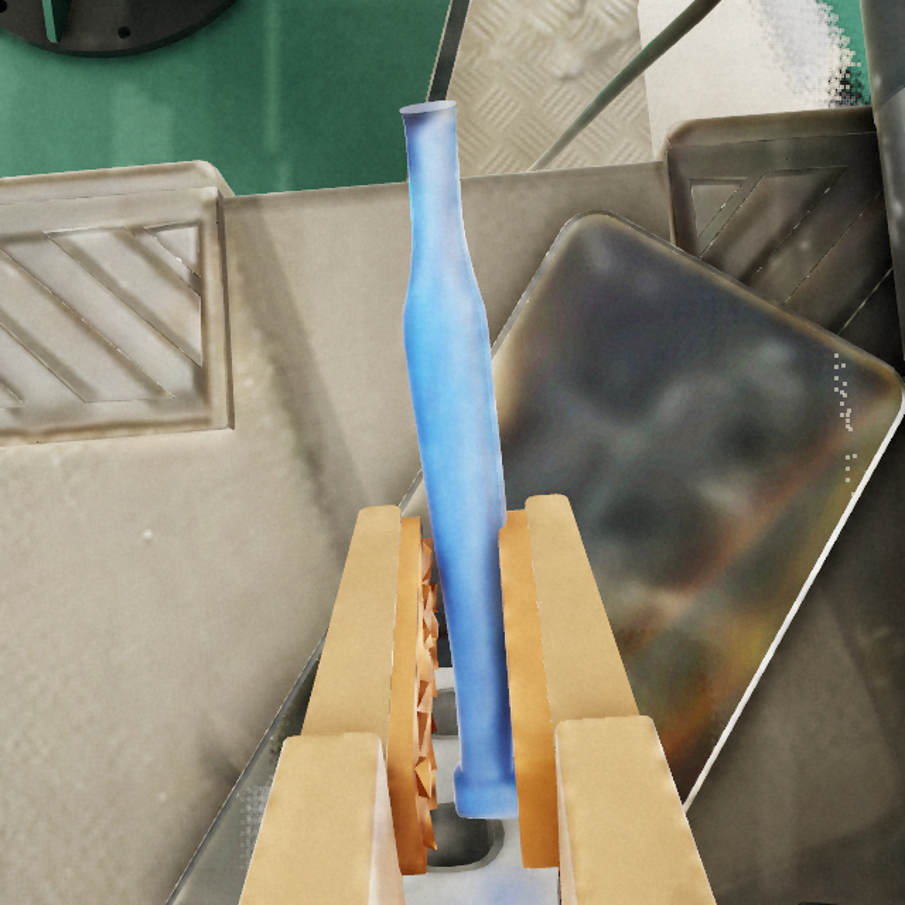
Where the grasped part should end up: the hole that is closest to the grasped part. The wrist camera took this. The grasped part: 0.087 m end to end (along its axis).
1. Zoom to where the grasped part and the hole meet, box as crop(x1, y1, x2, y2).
crop(290, 525, 670, 905)
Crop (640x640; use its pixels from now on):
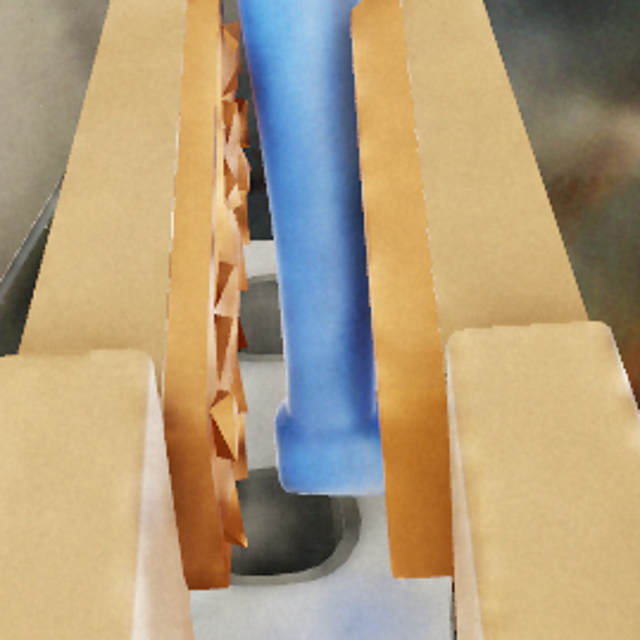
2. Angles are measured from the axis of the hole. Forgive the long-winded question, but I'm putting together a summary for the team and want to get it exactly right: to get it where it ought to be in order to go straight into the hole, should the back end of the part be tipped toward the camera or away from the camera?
Away
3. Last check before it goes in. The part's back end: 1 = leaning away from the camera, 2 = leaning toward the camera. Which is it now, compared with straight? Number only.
2
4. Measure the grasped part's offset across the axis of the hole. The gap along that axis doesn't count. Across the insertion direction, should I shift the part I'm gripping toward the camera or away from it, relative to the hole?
I should shift it away from the camera.
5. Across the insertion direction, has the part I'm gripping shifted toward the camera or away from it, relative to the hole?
It has shifted toward the camera.
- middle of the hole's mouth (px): x=258, y=524
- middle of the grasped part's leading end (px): x=338, y=492
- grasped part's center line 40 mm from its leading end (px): x=296, y=63
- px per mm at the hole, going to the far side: 10.3
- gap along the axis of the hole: 4.8 mm
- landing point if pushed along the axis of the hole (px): x=342, y=539
